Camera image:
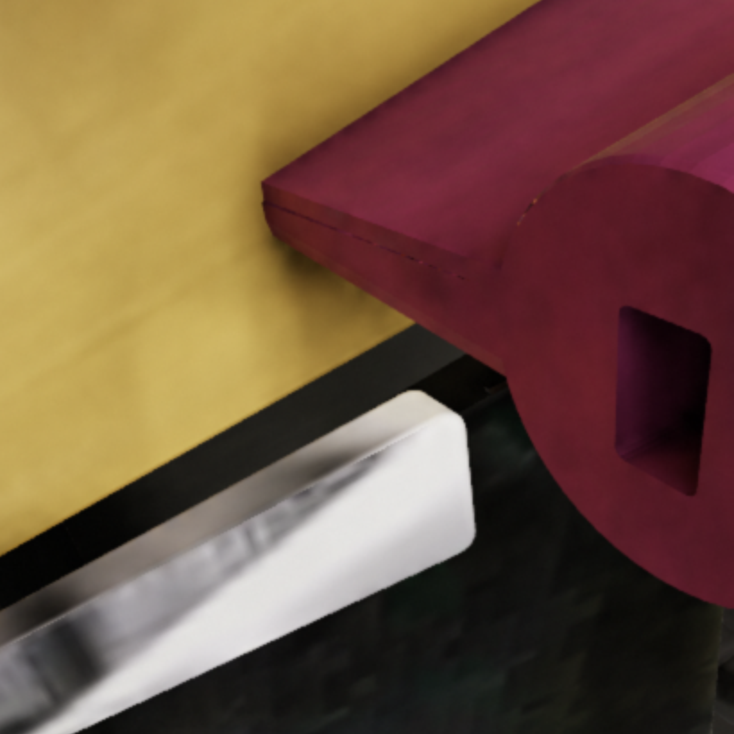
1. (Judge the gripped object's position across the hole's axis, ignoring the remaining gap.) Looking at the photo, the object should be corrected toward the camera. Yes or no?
No
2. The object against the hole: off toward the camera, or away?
toward the camera
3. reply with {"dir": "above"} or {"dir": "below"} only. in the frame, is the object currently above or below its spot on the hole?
{"dir": "above"}
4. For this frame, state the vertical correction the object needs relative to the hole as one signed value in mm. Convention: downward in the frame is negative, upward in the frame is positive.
-4.2 mm
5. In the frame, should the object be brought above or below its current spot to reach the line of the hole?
Below
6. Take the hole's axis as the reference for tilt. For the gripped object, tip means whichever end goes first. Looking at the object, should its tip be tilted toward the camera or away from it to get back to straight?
away
